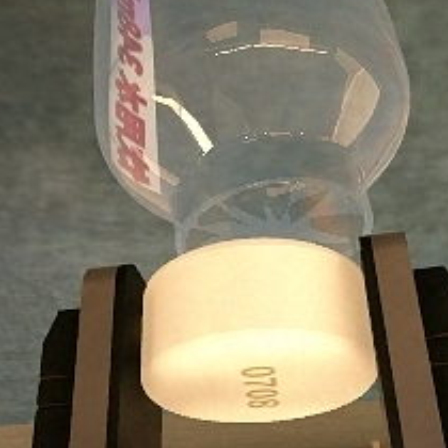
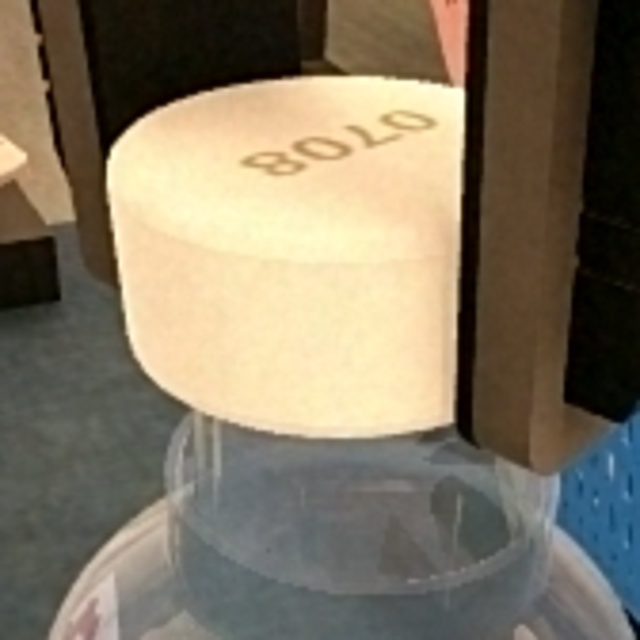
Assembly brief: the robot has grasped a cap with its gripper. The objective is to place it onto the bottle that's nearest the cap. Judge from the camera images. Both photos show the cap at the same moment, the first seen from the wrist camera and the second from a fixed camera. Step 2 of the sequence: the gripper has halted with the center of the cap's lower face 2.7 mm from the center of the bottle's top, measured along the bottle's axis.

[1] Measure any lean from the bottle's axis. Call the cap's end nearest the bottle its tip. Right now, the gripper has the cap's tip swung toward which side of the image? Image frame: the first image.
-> Right

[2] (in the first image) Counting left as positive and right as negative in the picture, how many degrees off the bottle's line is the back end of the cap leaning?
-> 5°

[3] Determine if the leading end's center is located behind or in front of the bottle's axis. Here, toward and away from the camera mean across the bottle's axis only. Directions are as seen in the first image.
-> In front

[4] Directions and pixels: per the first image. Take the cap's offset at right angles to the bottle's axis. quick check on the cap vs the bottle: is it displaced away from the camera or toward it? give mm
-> toward the camera, 1.8 mm
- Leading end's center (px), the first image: (255, 290)
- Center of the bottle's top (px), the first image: (282, 277)
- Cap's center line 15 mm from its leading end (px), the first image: (260, 379)
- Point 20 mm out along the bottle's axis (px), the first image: (302, 391)
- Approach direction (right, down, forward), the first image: [-0.14, -0.83, 0.54]
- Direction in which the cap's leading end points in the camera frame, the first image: [-0.06, -0.85, 0.52]
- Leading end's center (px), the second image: (350, 330)
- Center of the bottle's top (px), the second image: (372, 387)
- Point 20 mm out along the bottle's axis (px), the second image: (389, 161)
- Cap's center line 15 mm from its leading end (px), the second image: (345, 159)
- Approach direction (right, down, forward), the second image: [-0.12, 0.80, 0.58]
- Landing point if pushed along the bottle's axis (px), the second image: (349, 356)
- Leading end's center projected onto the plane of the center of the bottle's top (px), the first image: (253, 276)

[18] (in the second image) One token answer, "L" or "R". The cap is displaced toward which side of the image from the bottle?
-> L

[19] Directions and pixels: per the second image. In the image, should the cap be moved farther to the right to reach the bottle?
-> Yes

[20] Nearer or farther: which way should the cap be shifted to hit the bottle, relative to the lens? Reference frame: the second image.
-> Nearer

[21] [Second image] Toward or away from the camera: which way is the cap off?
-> Away from the camera
